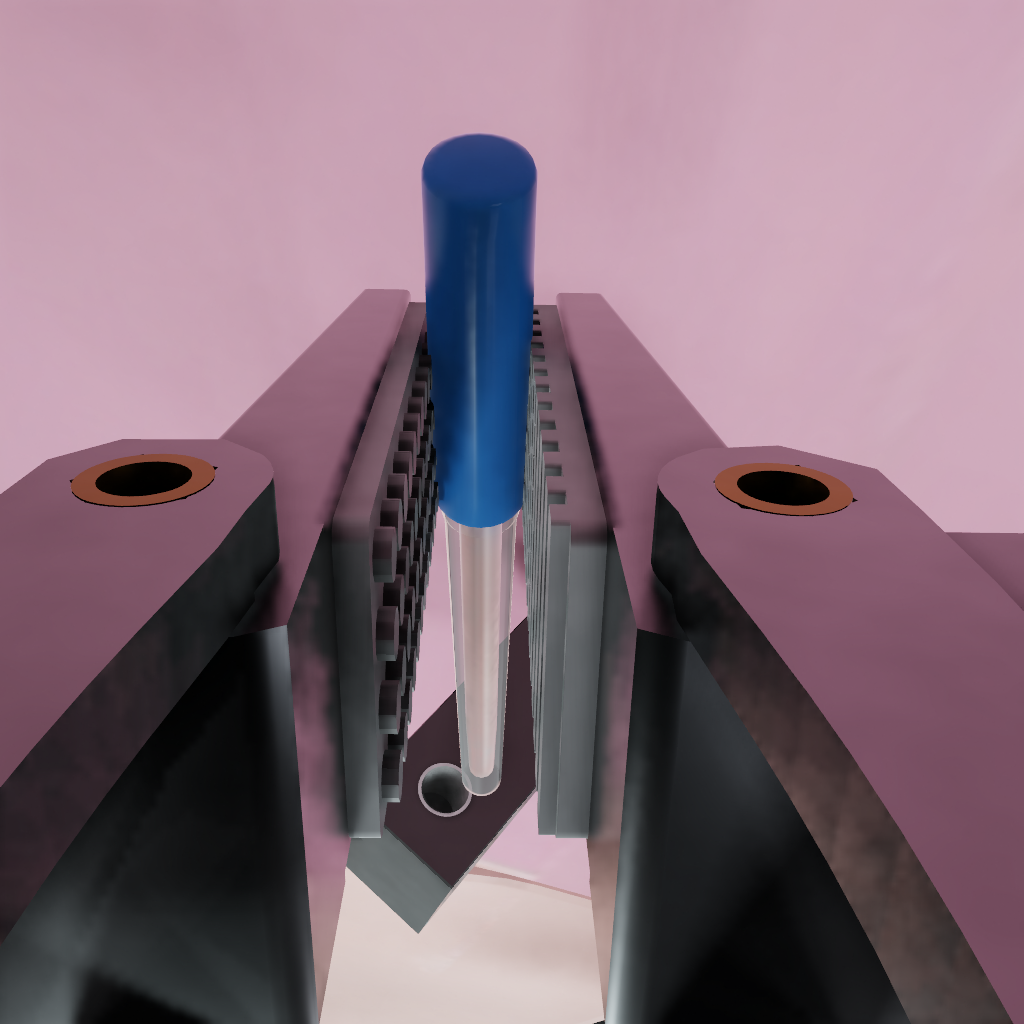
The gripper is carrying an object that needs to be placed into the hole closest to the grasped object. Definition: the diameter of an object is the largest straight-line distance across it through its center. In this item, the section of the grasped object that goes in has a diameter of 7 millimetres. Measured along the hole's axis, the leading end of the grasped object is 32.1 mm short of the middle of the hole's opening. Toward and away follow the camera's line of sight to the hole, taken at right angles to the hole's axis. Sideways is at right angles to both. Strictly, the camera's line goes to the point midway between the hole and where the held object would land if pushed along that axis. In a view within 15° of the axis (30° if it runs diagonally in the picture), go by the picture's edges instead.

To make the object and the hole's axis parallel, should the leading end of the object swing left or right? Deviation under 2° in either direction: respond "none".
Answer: Left

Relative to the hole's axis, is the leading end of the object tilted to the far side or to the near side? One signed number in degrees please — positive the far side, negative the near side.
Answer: +6

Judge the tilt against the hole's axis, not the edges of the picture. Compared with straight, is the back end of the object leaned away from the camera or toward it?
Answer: Toward the camera

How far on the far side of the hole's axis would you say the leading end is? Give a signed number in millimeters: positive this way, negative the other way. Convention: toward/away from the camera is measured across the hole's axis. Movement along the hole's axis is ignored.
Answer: -8.4

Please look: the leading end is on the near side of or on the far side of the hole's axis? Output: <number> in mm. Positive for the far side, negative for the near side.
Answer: -8.4

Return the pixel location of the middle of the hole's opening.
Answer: (445, 789)

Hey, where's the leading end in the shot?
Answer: (481, 778)

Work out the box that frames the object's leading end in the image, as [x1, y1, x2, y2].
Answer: [461, 760, 501, 798]

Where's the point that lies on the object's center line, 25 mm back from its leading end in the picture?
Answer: (481, 718)

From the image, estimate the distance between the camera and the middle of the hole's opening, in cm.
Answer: 21.6 cm

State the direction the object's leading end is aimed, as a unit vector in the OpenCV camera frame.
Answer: [-0.02, 0.58, 0.81]

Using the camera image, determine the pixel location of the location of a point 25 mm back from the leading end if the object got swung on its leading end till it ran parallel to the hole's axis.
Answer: (518, 720)

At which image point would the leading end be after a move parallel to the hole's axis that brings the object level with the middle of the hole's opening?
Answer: (445, 837)

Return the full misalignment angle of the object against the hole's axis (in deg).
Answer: 13°
